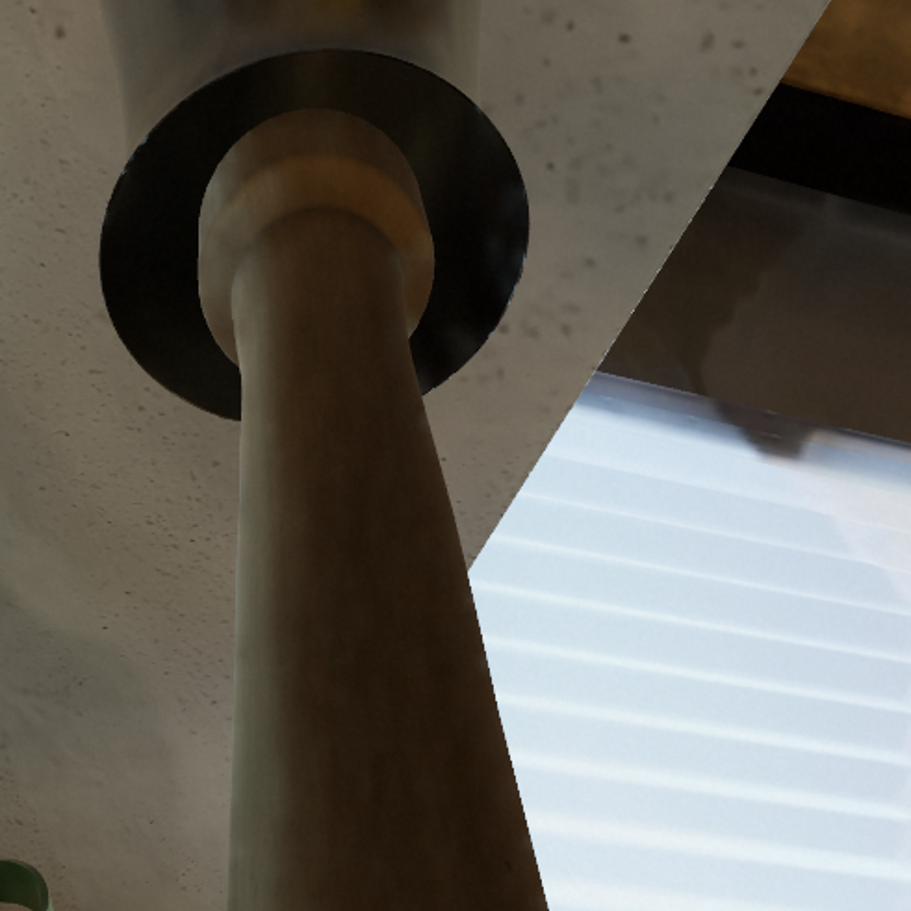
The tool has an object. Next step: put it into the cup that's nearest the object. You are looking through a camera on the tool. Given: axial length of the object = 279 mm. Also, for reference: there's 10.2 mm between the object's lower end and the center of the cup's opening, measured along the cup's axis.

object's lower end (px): (309,226)
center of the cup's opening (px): (313,258)
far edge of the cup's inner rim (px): (324,421)
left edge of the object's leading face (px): (199,242)
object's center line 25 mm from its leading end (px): (316,298)
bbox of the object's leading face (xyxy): [199, 104, 419, 335]
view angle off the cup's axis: 40°
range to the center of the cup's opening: 35.5 cm
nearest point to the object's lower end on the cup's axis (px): (316,298)
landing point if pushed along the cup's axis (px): (306,185)
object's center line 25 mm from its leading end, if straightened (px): (315,331)

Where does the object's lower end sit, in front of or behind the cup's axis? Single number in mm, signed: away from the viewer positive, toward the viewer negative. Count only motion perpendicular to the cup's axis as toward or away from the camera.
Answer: -15

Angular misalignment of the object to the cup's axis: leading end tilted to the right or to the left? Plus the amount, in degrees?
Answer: left, 1°

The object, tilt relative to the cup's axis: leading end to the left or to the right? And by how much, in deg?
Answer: left, 1°

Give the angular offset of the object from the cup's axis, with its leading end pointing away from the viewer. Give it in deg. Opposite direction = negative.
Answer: 14

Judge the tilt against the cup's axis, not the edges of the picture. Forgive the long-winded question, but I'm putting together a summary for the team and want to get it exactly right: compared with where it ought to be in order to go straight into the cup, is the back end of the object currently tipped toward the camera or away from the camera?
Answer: Toward
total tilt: 14°
